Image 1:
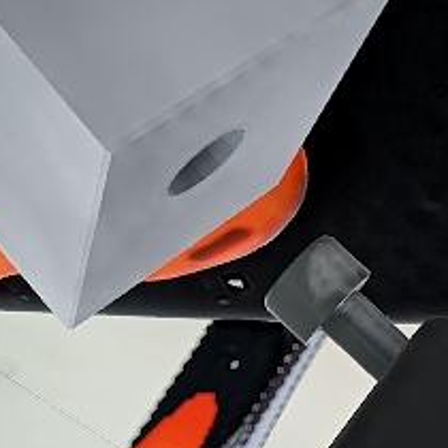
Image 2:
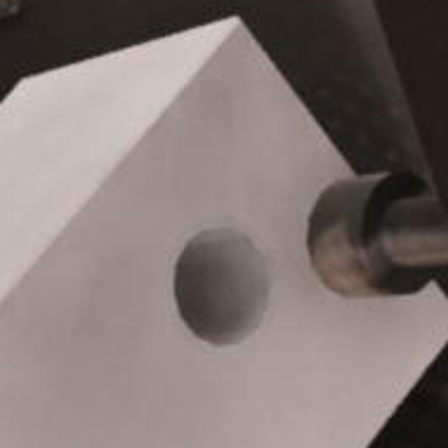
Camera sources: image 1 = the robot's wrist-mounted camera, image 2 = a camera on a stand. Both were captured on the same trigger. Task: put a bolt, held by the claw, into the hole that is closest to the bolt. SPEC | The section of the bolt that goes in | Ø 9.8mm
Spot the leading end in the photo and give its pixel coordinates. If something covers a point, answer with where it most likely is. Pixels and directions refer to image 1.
(294, 268)
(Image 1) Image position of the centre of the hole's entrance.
(206, 162)
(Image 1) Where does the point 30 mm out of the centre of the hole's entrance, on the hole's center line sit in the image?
(394, 385)
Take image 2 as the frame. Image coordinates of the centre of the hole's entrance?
(222, 286)
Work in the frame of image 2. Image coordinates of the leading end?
(344, 238)
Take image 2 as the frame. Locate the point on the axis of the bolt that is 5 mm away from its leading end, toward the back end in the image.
(393, 234)
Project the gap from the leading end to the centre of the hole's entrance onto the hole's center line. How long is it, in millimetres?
14 mm
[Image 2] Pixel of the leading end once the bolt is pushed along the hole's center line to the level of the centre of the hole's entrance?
(230, 255)
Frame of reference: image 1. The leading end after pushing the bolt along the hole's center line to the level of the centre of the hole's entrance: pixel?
(201, 158)
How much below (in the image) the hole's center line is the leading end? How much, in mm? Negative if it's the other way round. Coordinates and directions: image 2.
-2
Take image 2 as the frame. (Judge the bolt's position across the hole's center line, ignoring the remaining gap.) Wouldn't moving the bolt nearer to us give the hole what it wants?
Yes
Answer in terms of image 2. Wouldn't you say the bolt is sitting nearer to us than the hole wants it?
No
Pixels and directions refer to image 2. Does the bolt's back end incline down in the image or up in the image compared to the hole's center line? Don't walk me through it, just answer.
down
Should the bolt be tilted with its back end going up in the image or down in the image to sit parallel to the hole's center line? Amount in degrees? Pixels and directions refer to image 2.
3° up
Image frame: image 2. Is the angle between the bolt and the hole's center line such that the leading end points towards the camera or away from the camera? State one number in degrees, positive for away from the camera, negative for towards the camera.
-7
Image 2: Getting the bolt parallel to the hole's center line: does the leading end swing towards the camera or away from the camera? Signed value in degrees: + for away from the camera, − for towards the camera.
7
